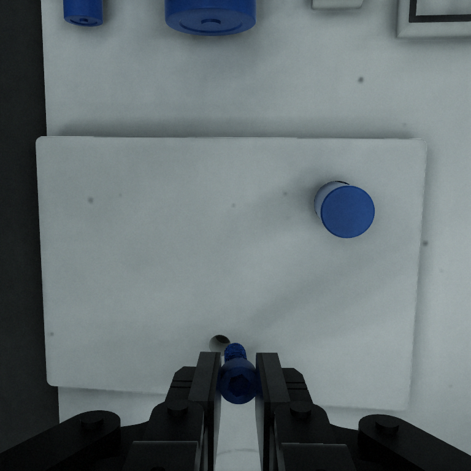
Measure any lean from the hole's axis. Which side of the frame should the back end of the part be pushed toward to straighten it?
Left
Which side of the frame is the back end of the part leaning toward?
Right
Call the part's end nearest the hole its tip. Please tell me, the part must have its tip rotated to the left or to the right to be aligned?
To the right.
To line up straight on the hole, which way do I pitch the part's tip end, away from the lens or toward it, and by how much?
Toward the lens, 4°
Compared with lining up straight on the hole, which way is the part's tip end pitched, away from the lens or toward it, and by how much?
Away from the lens, 4°
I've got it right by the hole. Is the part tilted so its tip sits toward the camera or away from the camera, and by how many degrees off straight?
Tip away from the camera, 4°
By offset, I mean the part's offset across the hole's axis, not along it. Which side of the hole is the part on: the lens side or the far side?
the lens side
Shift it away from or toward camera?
Away
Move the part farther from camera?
Yes
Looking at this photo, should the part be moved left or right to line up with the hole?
It should be moved left.
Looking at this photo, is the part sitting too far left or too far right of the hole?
It's sitting too far right.
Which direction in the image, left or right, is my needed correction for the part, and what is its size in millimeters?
Left, 6.5 mm
